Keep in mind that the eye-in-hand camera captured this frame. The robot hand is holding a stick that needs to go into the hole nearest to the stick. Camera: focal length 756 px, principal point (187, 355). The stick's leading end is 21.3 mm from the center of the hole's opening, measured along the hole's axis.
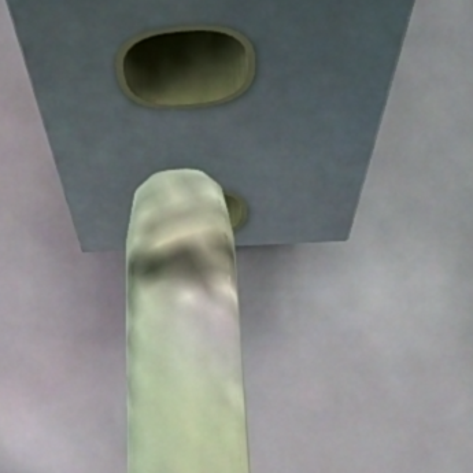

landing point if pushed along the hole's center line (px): (175, 68)
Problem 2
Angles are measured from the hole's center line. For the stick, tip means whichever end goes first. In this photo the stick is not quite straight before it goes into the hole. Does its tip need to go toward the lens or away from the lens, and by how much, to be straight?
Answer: Away from the lens, 5°
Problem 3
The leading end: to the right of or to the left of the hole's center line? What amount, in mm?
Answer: left, 1.6 mm
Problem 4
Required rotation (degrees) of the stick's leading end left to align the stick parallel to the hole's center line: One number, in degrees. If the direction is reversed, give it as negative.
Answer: -1
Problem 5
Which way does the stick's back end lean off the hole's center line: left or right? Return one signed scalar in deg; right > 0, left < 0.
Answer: +1
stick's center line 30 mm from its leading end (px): (185, 384)
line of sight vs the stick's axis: 58°
